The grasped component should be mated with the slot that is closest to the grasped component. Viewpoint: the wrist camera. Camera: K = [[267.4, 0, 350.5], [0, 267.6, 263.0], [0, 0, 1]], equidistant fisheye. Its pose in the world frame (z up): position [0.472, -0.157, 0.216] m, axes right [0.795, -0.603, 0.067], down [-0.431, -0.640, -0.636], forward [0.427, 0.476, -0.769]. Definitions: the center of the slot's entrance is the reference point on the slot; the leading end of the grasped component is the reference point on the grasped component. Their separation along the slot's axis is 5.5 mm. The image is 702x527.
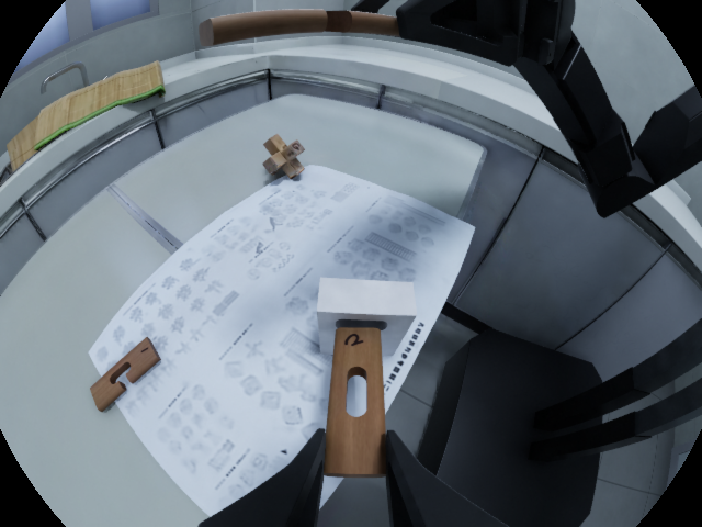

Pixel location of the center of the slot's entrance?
[361, 325]

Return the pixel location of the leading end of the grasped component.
[357, 332]

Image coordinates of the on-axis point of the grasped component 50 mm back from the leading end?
[356, 403]

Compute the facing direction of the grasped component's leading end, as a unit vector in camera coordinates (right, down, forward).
[0.03, -0.56, 0.83]

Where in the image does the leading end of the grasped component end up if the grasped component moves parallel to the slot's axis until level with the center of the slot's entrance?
[358, 325]

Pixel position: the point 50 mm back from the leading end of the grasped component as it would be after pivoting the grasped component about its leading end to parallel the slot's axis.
[357, 411]

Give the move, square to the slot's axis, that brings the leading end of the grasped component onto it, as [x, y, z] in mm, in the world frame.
[1.7, -1.4, -0.1]

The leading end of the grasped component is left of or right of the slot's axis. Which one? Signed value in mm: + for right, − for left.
-2

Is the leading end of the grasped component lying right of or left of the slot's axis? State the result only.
Left

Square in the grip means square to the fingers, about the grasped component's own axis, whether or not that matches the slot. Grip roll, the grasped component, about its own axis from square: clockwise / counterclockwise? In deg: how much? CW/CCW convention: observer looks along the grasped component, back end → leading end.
Counterclockwise, 1°

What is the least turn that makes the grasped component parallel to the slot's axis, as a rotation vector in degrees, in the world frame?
[13, -10, 2]

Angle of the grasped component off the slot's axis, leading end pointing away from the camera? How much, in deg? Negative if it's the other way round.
16

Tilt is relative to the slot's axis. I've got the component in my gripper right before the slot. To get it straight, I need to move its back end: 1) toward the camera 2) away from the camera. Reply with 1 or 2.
2

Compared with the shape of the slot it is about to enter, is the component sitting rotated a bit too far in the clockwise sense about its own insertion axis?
No
